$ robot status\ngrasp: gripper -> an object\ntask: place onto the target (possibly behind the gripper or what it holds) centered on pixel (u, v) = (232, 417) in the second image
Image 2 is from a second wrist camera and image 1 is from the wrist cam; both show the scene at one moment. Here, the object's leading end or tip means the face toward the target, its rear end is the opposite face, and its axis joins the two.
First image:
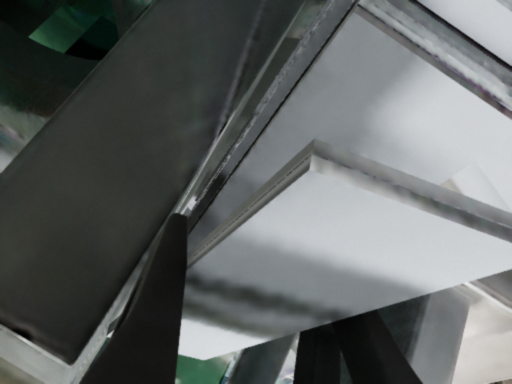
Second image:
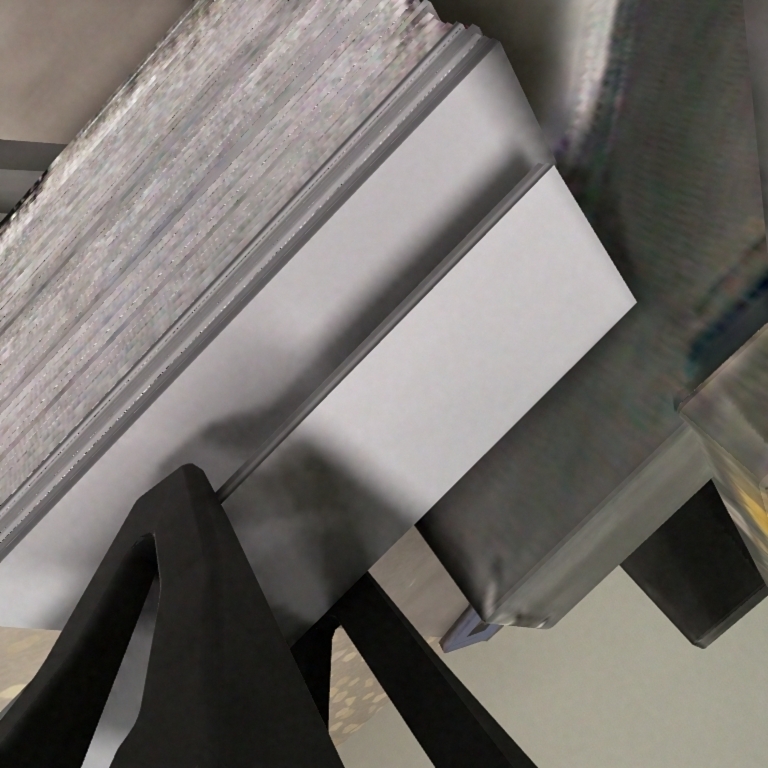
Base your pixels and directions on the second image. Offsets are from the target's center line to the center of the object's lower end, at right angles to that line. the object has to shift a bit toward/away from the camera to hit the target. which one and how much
toward, 4 mm
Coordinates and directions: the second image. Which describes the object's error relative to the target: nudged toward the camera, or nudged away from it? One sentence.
It's nudged away from the camera.
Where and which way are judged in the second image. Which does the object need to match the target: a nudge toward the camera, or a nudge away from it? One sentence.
It needs a nudge toward the camera.
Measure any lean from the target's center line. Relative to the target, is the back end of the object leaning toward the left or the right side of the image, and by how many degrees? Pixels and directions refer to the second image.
Toward the left side, 3 degrees
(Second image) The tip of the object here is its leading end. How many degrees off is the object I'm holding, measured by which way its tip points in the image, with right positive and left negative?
3°
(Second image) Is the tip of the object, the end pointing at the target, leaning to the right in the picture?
Yes
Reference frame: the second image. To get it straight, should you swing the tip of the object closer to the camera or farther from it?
closer
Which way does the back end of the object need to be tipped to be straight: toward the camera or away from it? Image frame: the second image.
The back end needs to be tipped away from the camera.
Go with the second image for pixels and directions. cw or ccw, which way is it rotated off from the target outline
cw
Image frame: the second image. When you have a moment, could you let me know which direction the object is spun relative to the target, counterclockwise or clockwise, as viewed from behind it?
Clockwise
